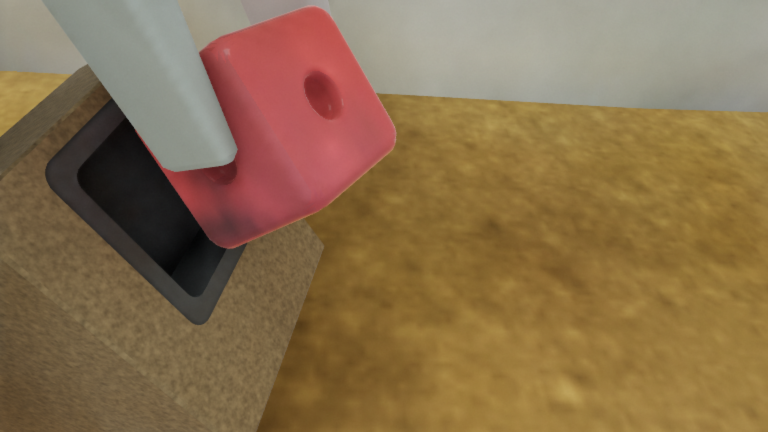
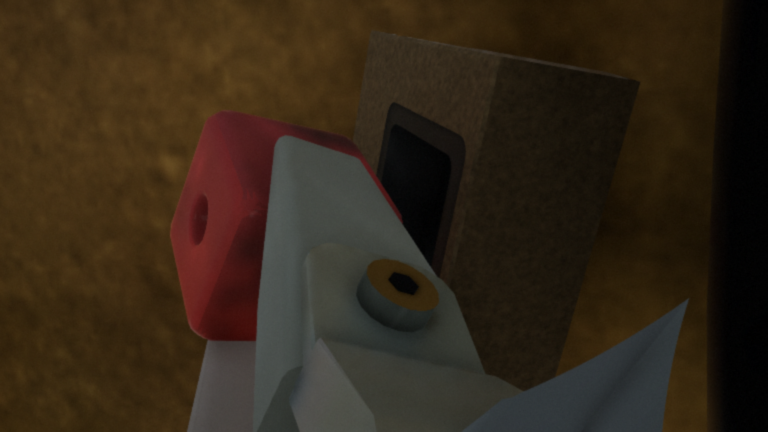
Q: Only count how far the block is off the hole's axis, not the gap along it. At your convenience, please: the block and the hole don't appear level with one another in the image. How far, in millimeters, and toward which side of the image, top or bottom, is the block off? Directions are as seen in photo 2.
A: Toward the bottom, 4.7 mm

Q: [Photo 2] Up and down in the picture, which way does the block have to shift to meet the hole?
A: Up

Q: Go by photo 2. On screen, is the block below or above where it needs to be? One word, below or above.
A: below

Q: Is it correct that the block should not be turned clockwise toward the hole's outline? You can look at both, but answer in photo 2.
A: Yes

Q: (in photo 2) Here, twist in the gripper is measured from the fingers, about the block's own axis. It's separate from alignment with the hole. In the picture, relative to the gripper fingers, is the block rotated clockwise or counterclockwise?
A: It's rotated clockwise.

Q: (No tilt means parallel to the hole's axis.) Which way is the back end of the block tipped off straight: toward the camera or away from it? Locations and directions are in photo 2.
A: The back end is tipped toward the camera.

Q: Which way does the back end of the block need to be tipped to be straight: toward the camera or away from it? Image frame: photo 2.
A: The back end needs to be tipped away from the camera.

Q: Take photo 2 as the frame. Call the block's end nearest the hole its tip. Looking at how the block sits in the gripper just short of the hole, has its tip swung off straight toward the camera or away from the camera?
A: Its tip has swung 13° away from the camera.

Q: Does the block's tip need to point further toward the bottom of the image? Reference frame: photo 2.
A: No
